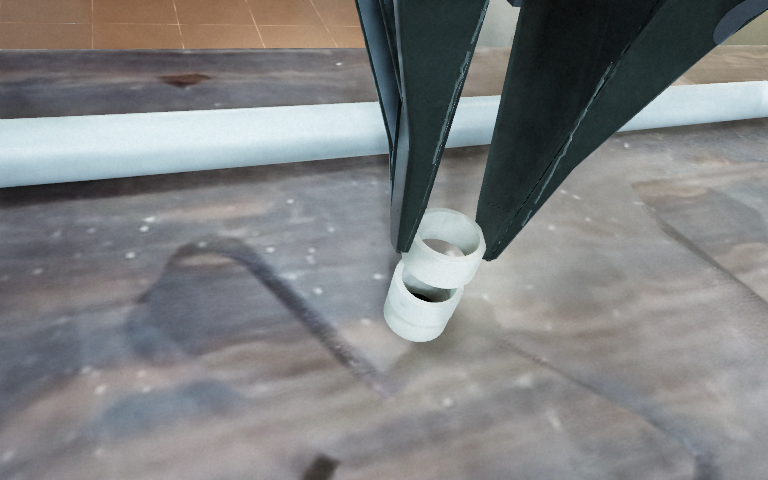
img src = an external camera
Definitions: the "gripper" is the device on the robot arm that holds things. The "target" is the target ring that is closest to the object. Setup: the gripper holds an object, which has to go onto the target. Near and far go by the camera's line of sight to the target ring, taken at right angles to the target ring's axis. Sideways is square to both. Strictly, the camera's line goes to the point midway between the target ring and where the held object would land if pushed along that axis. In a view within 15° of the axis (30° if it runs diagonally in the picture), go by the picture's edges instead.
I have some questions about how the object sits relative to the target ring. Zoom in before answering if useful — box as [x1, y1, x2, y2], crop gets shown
[350, 190, 500, 340]
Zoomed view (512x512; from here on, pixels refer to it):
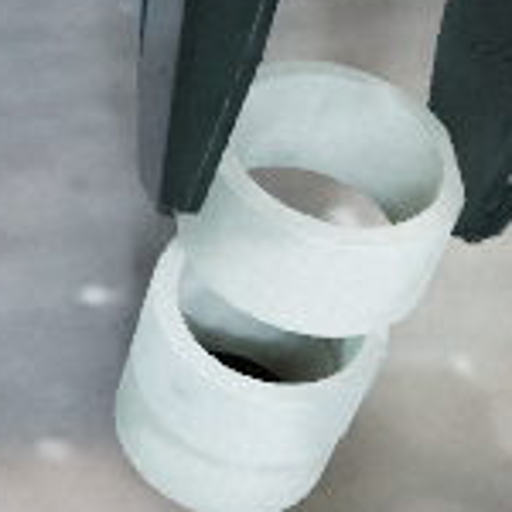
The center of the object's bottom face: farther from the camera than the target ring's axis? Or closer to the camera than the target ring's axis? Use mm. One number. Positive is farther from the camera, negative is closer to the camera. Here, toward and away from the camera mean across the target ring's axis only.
-1.5
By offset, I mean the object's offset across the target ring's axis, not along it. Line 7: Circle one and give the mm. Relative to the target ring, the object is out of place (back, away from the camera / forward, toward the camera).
Forward, toward the camera, 1.5 mm
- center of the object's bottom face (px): [302, 239]
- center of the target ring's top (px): [272, 303]
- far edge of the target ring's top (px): [305, 221]
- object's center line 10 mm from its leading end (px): [335, 151]
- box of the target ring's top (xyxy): [152, 211, 389, 405]
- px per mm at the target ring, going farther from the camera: 8.7
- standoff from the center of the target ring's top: 10.6 mm
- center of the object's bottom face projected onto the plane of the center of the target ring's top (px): [270, 317]
